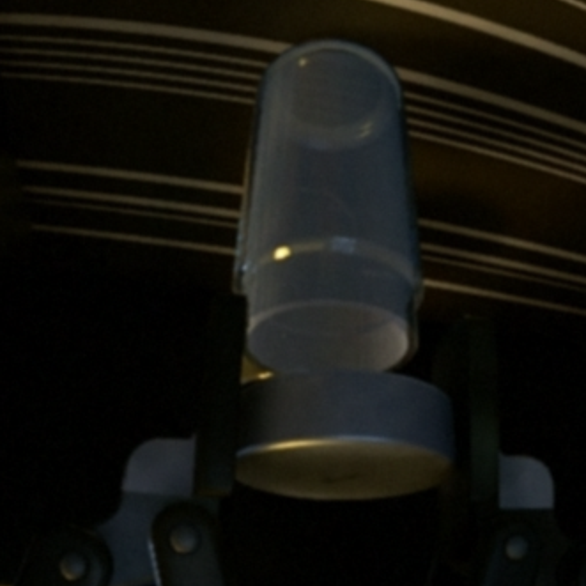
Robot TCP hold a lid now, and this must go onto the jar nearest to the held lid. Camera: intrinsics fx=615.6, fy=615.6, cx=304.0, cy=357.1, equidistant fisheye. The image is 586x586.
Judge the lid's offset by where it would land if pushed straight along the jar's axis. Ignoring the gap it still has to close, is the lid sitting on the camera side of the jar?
Yes
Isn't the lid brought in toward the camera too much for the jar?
Yes
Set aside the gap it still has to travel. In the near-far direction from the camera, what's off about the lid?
It's too near the camera.
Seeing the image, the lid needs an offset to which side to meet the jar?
The left
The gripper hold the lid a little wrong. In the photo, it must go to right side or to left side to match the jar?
Left side
